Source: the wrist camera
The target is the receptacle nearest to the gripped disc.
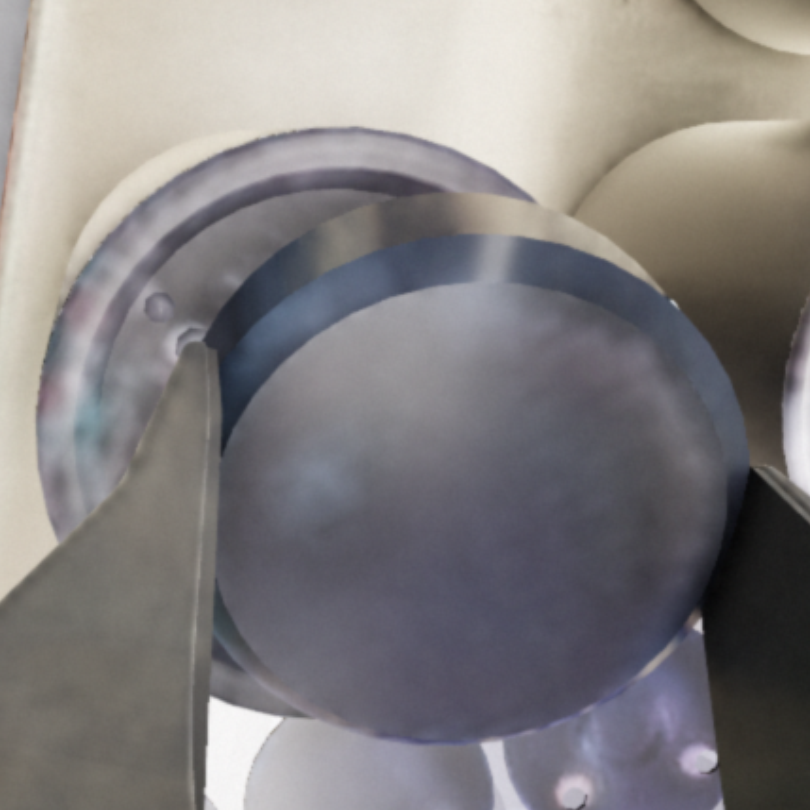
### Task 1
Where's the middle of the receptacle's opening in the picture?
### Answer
[341, 432]
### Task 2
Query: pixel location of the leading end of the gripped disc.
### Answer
[439, 444]
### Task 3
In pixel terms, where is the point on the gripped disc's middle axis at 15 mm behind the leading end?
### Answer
[463, 511]
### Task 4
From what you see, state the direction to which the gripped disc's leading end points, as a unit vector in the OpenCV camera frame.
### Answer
[-0.02, -0.34, 0.94]
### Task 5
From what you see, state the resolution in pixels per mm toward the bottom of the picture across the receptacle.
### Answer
8.3
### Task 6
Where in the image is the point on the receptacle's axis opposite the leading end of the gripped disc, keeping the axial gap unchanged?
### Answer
[359, 454]
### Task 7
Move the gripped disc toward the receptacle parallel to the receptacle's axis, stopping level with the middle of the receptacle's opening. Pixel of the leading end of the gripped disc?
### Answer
[416, 423]
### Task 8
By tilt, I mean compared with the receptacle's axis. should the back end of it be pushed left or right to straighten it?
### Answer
right
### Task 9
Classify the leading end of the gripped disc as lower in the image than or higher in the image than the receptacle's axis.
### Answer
Higher
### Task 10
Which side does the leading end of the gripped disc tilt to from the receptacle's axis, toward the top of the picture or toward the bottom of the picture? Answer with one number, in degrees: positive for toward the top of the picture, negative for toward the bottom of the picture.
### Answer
14
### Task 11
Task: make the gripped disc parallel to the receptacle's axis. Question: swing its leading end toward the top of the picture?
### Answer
No
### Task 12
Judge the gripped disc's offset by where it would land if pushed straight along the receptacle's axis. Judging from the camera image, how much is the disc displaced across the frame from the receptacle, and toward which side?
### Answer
9 mm toward the right
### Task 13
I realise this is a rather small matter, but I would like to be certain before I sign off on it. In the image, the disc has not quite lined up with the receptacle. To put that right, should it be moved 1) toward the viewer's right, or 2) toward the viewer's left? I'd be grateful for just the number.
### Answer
2
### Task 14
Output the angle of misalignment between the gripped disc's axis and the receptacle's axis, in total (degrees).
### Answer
14°
